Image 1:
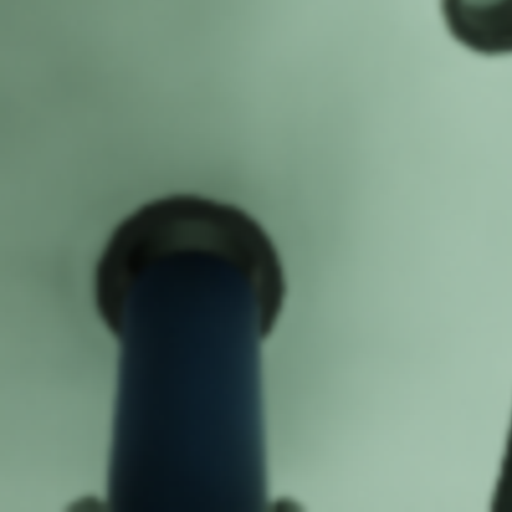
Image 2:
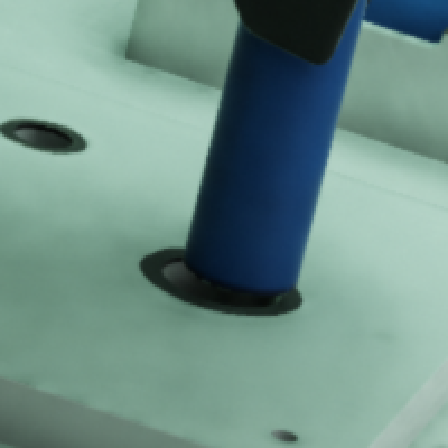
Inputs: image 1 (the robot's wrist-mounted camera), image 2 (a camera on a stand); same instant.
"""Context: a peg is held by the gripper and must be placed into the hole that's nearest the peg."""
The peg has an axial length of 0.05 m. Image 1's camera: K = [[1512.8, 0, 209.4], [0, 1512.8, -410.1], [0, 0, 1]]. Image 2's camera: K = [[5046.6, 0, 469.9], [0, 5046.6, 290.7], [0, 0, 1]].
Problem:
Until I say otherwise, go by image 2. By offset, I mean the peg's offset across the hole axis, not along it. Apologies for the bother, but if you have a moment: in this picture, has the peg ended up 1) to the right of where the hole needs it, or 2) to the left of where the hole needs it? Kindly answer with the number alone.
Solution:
1

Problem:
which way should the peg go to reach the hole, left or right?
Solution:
left
